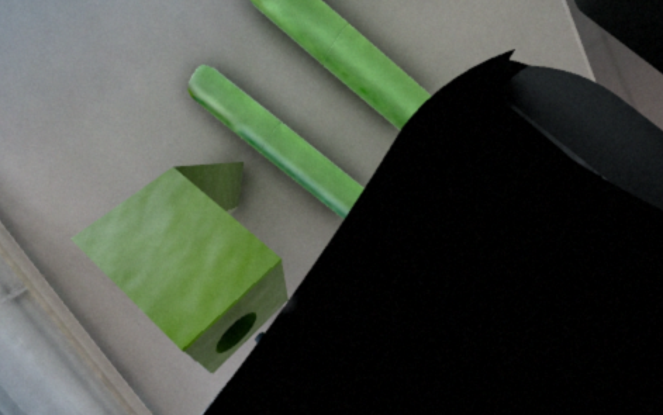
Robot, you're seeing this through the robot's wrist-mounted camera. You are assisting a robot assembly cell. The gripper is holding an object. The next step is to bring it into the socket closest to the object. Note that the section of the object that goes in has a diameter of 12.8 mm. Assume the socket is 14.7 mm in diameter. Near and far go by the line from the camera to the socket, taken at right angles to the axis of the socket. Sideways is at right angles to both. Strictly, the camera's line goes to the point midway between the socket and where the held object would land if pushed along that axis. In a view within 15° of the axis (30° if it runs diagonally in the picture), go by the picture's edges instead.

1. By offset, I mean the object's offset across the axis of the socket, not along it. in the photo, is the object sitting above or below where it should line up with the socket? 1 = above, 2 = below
1
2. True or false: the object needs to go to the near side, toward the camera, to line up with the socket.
True
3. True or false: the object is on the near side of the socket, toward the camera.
False
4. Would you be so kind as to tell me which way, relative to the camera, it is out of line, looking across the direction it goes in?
Away from the camera
